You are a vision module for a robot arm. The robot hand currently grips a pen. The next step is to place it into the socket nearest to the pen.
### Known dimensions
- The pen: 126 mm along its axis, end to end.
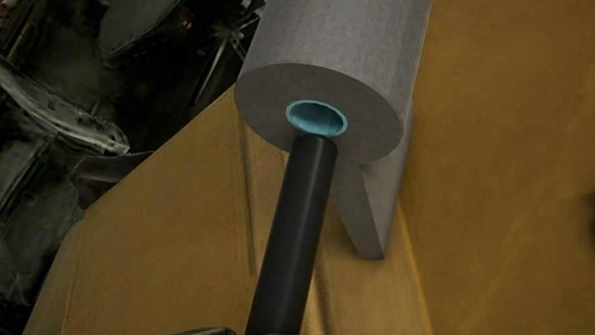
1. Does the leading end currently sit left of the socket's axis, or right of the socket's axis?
right

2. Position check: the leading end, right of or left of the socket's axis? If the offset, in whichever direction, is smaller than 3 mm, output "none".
none

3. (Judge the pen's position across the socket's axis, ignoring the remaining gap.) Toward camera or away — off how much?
0.7 mm away from the camera.

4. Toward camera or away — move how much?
0.7 mm toward the camera.

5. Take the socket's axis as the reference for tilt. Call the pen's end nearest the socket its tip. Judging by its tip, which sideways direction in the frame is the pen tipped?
Left

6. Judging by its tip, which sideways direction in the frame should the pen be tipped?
Right

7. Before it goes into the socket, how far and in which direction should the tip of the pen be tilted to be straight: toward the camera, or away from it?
3.0° away from the camera

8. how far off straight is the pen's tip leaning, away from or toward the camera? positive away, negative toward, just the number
-3.0°

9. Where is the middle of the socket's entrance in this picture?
[316, 119]

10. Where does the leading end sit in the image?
[316, 141]

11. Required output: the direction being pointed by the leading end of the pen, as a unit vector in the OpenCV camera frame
[0.21, -0.88, 0.43]

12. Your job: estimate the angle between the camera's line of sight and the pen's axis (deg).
62.5

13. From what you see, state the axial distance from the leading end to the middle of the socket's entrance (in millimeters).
5.3

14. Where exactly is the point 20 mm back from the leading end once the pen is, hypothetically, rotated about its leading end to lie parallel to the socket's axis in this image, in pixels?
[293, 219]

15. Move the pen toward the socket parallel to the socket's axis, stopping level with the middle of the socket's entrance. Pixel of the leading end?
[321, 122]
